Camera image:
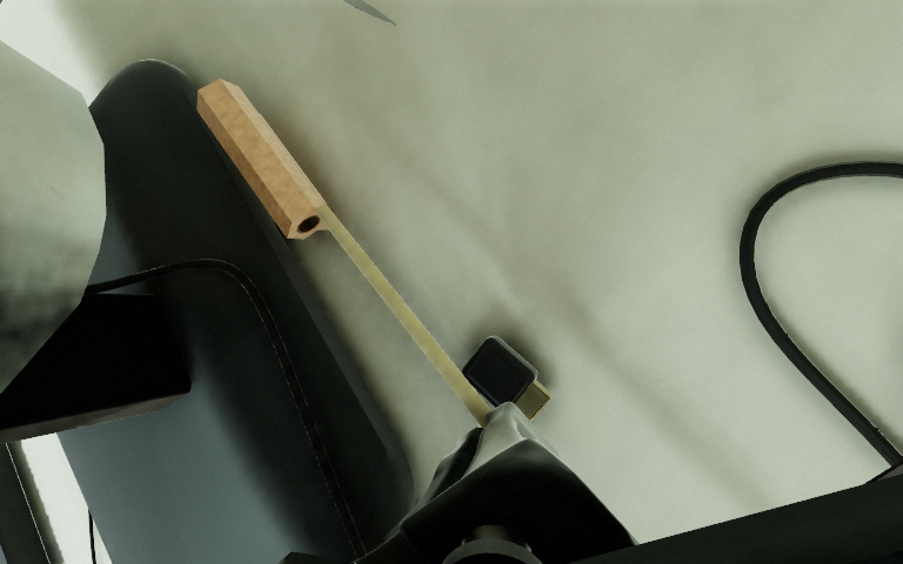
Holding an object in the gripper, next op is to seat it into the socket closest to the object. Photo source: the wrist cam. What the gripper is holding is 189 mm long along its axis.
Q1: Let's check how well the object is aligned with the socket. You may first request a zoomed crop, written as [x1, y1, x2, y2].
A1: [250, 130, 410, 290]
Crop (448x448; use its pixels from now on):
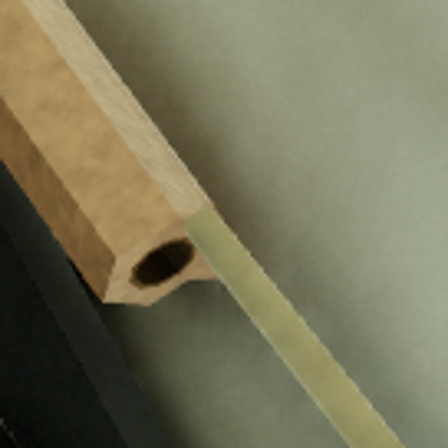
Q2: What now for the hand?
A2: Tilt the object's rear end 6° to the far side, pivoting on its leading end. Shift the object 6.2 mm left and 4.9 mm to the far side. Then guide it straight in.
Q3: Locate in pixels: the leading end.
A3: (199, 221)
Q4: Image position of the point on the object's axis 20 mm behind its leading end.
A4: (295, 343)
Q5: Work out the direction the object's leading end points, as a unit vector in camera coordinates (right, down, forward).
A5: [-0.62, -0.73, 0.31]
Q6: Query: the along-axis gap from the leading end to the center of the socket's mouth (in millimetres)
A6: 0.7
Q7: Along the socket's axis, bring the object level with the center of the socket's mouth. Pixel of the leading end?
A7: (196, 217)
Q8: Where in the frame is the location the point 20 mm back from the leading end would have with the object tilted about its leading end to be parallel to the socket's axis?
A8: (295, 352)
